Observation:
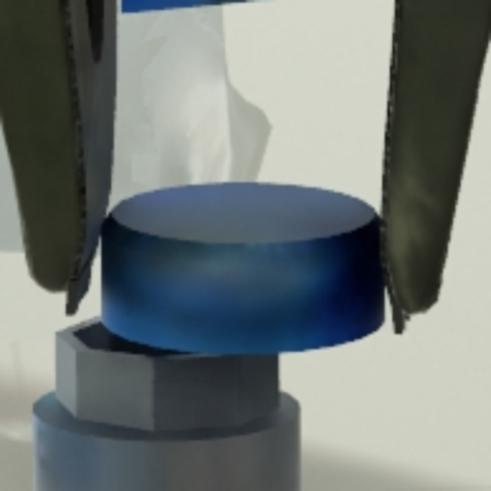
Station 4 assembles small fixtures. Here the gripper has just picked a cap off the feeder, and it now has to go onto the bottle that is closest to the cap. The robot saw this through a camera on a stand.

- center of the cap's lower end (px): (243, 317)
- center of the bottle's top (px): (166, 333)
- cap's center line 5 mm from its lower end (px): (243, 264)
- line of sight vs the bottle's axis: 76°
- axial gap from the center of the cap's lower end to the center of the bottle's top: 3 mm
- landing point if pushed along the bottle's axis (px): (243, 350)
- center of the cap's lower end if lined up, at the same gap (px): (166, 300)

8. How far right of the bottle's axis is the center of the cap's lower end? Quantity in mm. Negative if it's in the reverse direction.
7

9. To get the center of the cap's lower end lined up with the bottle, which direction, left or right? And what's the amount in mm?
left, 7 mm

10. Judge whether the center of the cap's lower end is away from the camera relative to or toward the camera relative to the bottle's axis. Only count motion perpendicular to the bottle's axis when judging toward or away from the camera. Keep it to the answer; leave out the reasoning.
toward

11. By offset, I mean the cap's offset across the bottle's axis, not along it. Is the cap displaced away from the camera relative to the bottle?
No
